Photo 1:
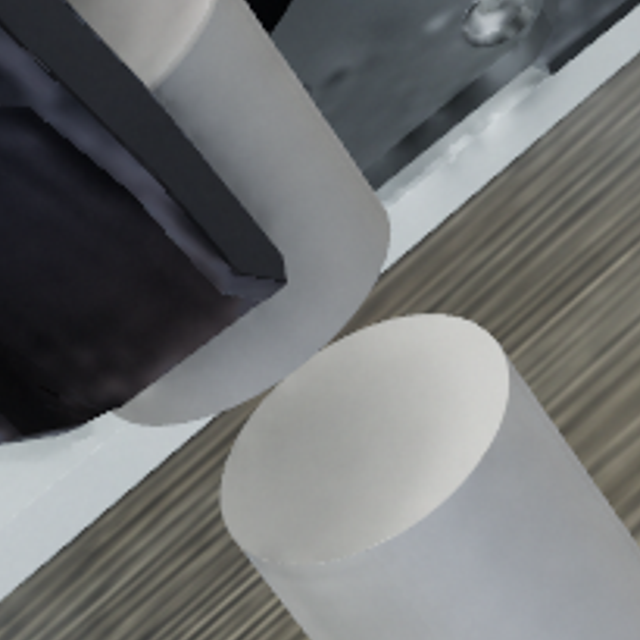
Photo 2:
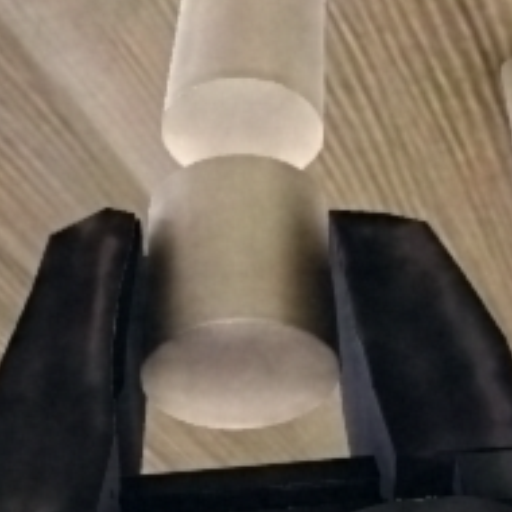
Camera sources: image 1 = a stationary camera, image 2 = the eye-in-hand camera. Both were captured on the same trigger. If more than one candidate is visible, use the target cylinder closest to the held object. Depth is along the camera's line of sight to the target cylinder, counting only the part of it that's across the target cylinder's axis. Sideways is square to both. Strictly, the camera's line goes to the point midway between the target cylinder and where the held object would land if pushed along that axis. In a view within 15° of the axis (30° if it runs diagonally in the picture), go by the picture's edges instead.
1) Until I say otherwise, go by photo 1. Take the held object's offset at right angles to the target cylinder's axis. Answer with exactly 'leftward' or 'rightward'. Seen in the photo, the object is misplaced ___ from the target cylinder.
leftward
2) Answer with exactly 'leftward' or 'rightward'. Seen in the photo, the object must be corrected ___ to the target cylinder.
rightward
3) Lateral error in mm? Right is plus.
-1.6 mm
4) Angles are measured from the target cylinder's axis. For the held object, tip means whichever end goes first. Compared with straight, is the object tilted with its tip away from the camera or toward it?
It's tilted with its tip toward the camera.
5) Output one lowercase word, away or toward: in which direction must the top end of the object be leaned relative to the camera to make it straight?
toward
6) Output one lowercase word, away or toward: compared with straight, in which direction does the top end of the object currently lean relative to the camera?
away
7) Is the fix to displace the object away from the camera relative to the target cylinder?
No
